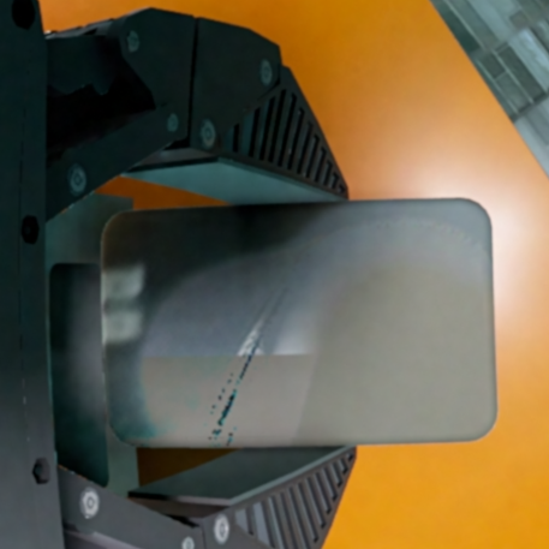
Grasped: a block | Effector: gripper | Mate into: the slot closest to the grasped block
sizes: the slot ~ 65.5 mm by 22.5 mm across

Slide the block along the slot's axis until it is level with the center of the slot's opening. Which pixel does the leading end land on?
(78, 326)
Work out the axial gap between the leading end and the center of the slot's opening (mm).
13
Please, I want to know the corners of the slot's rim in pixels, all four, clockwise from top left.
(49, 262), (101, 263), (110, 486), (61, 505)
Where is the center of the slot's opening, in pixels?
(78, 381)
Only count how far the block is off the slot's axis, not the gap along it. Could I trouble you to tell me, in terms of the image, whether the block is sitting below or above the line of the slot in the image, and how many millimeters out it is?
Above, 15 mm
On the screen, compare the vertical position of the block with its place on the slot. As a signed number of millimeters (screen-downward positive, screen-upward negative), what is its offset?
-15 mm
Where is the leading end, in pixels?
(112, 328)
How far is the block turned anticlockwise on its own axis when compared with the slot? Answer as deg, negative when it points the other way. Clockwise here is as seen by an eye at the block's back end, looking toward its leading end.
-3
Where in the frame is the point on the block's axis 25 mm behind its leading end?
(195, 326)
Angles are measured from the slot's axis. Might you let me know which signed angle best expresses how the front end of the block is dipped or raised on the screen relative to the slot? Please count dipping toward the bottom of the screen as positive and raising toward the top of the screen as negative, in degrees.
+5°
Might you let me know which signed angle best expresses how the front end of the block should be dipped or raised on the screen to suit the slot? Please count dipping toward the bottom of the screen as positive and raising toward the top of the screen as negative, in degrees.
-5°
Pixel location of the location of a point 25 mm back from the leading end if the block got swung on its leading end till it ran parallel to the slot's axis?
(184, 333)
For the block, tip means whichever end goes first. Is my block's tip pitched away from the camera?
No.
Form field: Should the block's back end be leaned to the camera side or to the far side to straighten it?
The back end should be leaned 15° to the camera side.
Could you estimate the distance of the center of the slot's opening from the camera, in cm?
23.5 cm
